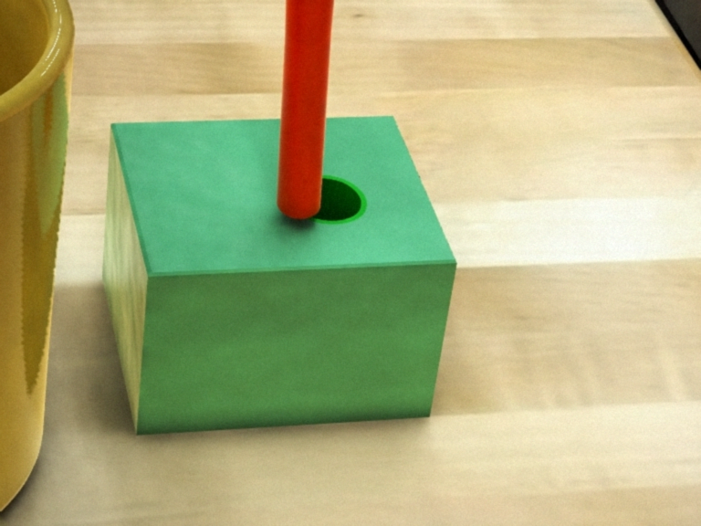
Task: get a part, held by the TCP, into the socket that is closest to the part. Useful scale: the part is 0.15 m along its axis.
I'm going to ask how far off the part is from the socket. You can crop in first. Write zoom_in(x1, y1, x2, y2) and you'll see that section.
zoom_in(160, 70, 450, 360)
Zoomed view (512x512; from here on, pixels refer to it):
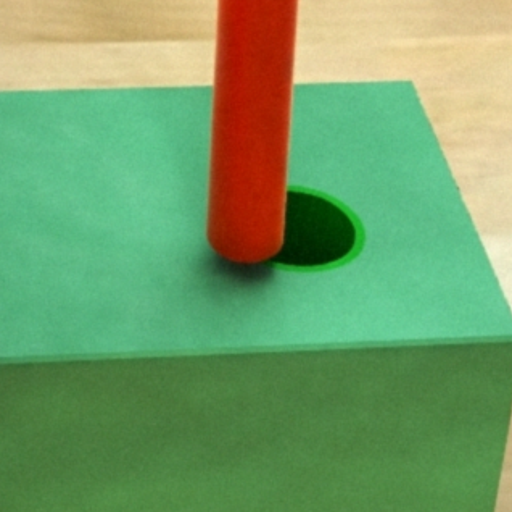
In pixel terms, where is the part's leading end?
[244, 235]
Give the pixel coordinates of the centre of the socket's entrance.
[293, 227]
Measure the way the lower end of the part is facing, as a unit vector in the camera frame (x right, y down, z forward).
[-0.06, 0.74, 0.67]
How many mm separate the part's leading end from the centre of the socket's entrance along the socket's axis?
3.4 mm
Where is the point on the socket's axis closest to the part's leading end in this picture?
[296, 204]
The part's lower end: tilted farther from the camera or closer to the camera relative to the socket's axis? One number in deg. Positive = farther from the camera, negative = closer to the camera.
6
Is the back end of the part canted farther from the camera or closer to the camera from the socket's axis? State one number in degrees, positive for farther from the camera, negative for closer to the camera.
-6
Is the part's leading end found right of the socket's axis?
no
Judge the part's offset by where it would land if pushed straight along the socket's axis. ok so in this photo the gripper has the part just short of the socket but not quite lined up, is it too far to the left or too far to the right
too far to the left
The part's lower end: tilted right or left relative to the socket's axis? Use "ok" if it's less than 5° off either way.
ok
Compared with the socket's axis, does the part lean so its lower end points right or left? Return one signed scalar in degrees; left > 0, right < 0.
-3
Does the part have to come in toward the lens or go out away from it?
out
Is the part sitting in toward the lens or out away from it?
in
